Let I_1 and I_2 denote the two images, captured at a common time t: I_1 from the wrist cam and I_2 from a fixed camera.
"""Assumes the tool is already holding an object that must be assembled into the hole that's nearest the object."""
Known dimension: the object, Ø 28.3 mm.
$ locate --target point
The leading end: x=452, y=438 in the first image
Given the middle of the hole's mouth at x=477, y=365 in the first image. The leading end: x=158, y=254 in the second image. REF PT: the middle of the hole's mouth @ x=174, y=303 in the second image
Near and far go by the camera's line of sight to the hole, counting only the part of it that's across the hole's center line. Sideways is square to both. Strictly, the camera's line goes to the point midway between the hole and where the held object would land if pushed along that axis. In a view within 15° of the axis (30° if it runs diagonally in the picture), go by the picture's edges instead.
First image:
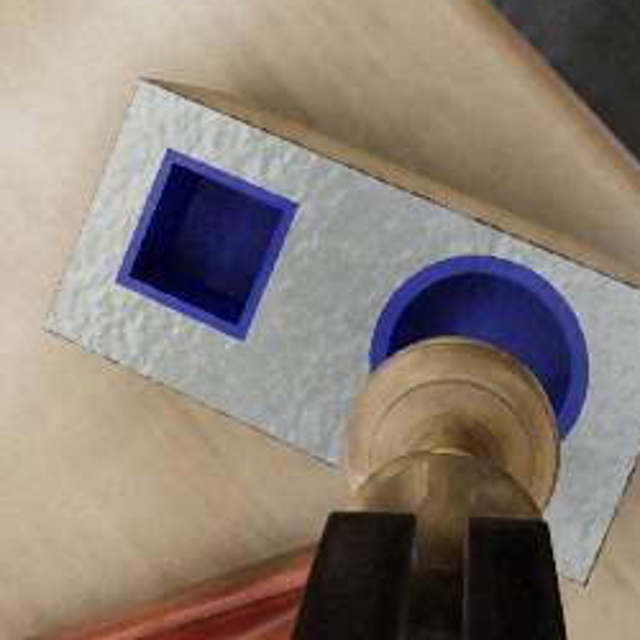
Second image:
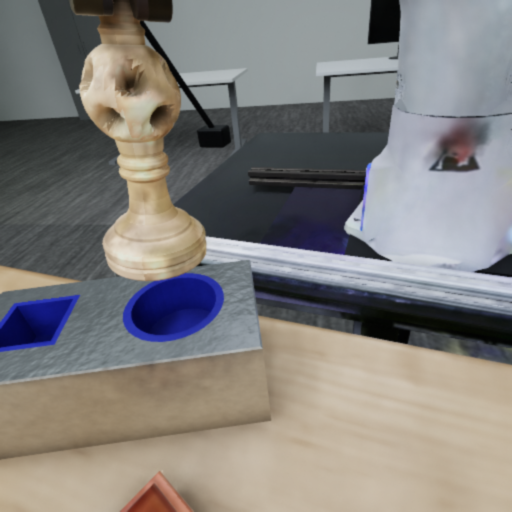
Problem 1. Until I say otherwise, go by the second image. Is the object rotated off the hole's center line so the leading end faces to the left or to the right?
left

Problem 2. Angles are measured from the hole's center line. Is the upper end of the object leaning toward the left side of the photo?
No

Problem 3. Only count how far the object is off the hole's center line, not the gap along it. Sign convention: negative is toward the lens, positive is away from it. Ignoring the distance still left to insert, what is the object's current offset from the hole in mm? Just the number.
-5.5

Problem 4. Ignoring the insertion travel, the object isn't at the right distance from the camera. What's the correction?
Move it farther from the camera.
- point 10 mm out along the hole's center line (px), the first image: x=470, y=378
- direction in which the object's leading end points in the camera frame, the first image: [0.06, -0.01, 1.00]
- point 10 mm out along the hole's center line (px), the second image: x=167, y=280
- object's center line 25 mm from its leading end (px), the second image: x=145, y=171
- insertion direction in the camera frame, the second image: [0.09, 0.83, 0.56]
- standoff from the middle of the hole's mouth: 23.9 mm
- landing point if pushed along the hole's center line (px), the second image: x=176, y=313
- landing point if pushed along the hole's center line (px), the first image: x=472, y=399
